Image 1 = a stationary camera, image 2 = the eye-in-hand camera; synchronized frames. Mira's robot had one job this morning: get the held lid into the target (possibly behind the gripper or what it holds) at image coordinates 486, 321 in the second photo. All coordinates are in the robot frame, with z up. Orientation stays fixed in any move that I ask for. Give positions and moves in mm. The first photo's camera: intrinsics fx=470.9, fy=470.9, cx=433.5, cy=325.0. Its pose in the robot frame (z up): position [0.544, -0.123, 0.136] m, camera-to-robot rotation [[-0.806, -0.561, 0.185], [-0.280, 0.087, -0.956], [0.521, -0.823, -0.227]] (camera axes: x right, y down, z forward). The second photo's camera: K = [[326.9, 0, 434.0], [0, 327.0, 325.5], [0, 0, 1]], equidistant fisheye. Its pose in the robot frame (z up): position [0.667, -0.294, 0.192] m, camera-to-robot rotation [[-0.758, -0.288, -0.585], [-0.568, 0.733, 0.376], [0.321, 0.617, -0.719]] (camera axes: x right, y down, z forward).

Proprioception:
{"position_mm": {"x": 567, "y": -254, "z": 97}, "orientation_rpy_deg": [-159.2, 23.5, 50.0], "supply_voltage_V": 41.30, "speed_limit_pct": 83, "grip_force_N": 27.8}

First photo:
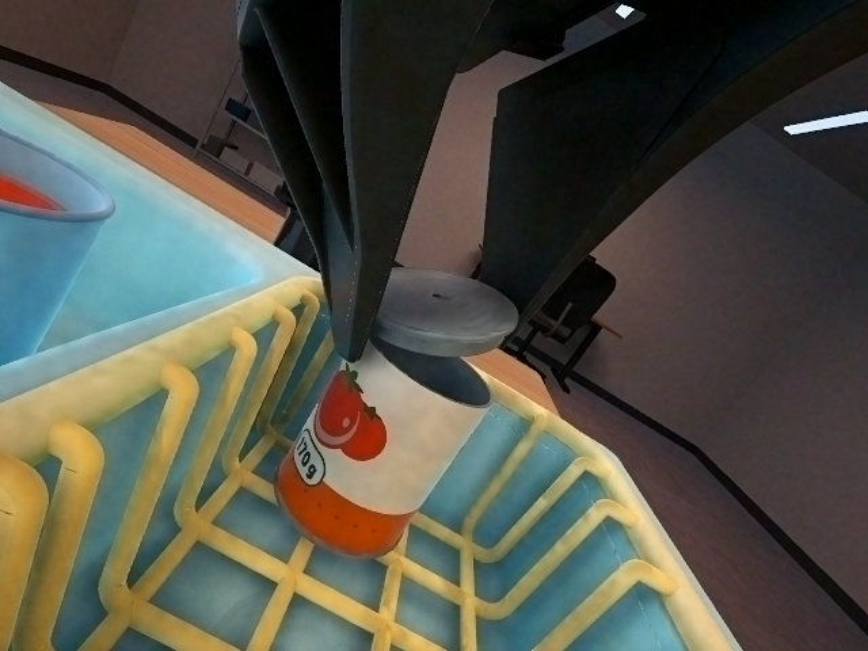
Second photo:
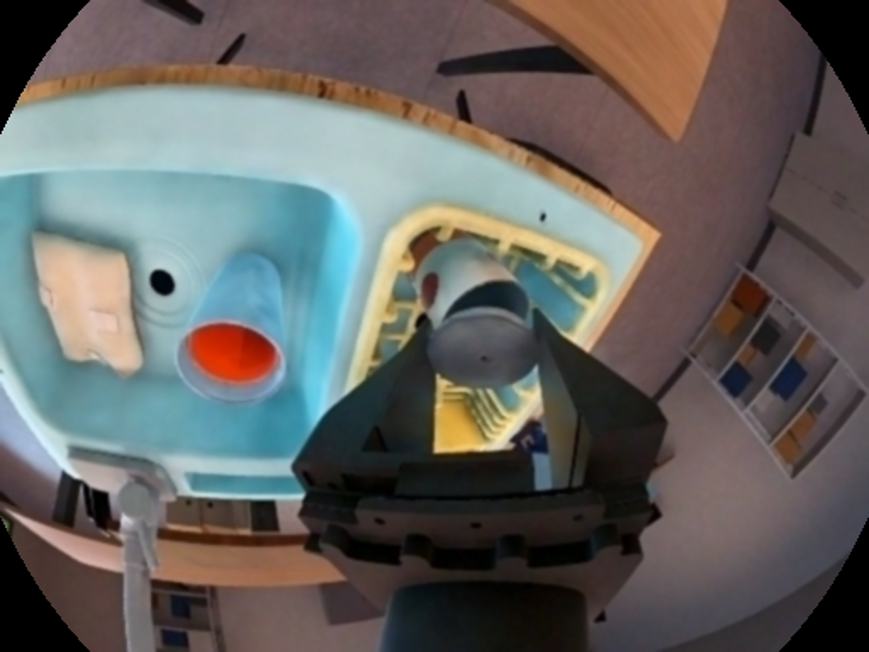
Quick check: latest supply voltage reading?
41.30 V

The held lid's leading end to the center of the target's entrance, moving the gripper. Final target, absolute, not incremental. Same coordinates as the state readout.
{"x": 562, "y": -259, "z": 85}
